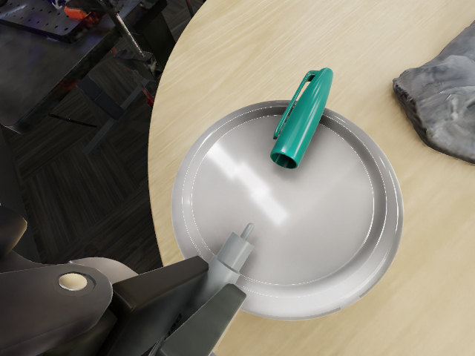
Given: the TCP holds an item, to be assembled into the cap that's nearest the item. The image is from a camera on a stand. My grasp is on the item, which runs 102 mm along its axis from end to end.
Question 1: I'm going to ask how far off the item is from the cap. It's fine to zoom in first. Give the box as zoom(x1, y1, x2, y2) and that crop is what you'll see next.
zoom(120, 116, 360, 356)
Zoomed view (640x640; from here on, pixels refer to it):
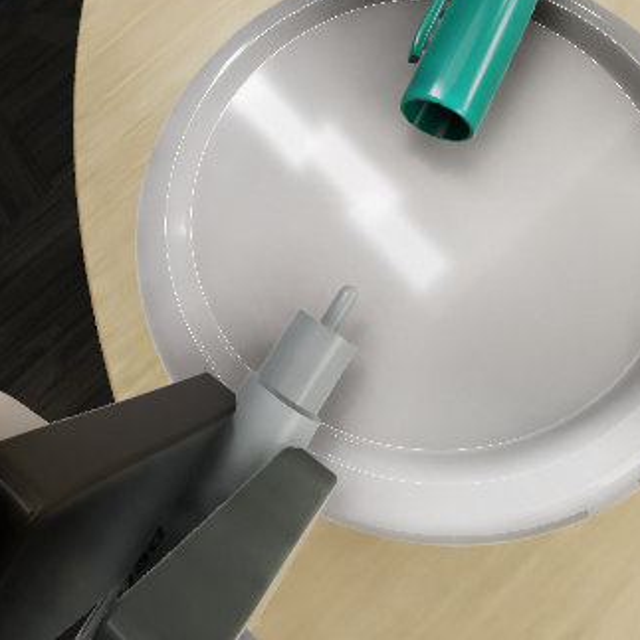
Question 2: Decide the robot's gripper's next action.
Tilt the item's back end 6° right, pivoting on its leading end. Then guide it straight in.
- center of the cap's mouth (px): (435, 120)
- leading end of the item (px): (353, 286)
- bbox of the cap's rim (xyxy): [403, 99, 470, 139]
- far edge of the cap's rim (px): (429, 133)
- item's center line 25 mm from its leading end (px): (249, 452)
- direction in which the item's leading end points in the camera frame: [0.55, -0.80, 0.23]
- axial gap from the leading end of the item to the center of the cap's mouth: 28.2 mm
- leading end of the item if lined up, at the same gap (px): (354, 287)
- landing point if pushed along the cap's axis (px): (434, 120)
